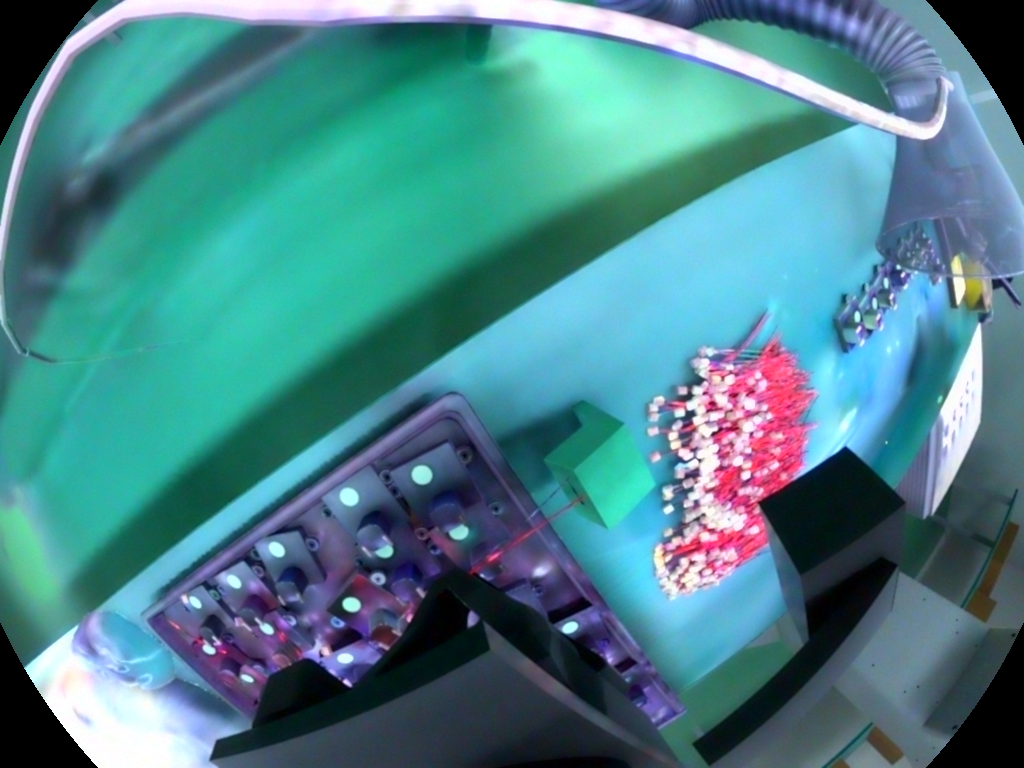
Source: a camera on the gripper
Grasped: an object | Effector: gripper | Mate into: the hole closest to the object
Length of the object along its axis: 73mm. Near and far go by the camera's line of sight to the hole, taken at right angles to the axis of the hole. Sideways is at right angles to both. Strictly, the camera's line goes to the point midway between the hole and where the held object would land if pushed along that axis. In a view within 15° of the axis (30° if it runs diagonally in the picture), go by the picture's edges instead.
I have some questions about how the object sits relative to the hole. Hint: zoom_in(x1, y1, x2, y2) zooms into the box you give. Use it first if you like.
zoom_in(490, 430, 620, 560)
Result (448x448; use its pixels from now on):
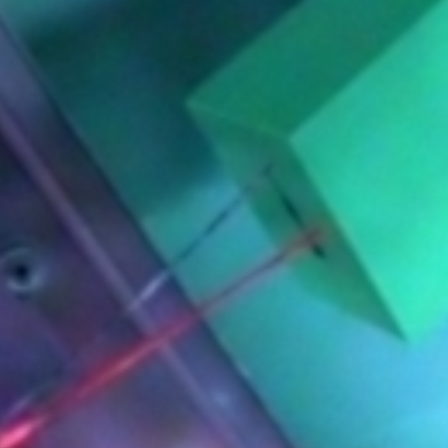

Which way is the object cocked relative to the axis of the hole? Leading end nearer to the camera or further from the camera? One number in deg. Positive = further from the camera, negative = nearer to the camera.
-9

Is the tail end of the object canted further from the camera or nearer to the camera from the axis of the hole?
Further

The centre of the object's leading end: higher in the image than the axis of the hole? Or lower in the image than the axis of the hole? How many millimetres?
Higher, 1.5 mm

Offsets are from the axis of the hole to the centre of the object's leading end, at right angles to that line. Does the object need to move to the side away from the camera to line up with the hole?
Yes

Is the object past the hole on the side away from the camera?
No

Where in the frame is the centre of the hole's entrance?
(295, 216)

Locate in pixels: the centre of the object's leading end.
(298, 198)

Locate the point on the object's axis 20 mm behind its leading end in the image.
(166, 305)

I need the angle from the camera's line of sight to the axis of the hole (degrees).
73°

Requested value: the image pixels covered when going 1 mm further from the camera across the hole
2.3

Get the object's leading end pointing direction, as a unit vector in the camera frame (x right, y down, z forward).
[0.79, -0.59, 0.18]

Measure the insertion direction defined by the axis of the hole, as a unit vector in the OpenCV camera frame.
[0.77, -0.55, 0.33]

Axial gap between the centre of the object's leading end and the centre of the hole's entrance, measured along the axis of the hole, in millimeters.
0.7 mm

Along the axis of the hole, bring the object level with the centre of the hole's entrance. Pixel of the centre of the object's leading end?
(303, 194)

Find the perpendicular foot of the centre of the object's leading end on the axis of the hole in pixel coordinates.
(291, 220)

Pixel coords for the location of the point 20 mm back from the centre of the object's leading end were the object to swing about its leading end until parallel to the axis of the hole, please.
(172, 307)
